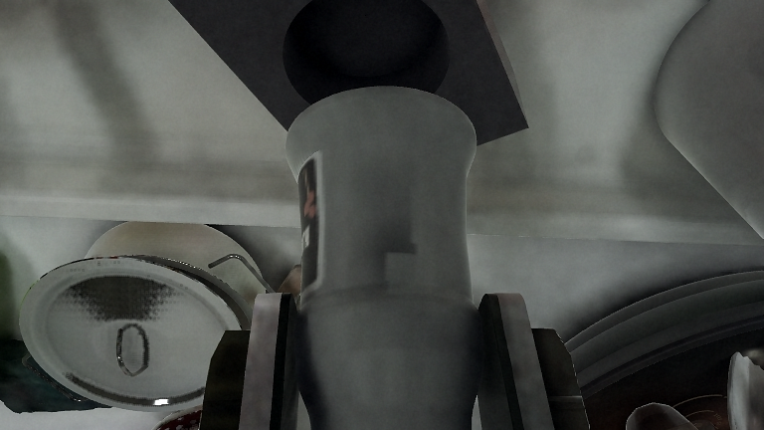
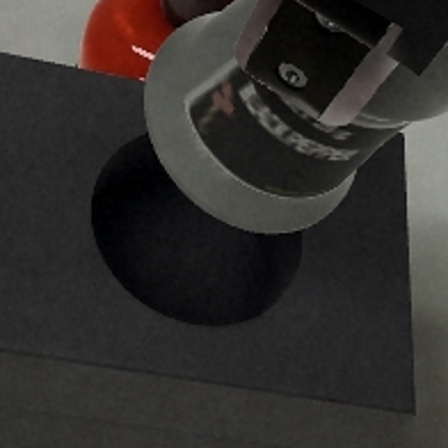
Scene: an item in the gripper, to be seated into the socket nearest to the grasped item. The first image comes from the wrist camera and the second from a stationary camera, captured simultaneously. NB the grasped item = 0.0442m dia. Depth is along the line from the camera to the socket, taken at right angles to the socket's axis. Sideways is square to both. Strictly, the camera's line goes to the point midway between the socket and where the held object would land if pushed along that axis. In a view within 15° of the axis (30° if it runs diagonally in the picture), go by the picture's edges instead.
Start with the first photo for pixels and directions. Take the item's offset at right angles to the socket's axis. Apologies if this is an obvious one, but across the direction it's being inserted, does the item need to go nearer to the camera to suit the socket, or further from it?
further
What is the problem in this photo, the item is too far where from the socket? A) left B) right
B
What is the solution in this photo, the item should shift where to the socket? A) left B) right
A
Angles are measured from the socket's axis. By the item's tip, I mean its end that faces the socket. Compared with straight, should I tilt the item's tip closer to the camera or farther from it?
Farther from the camera.
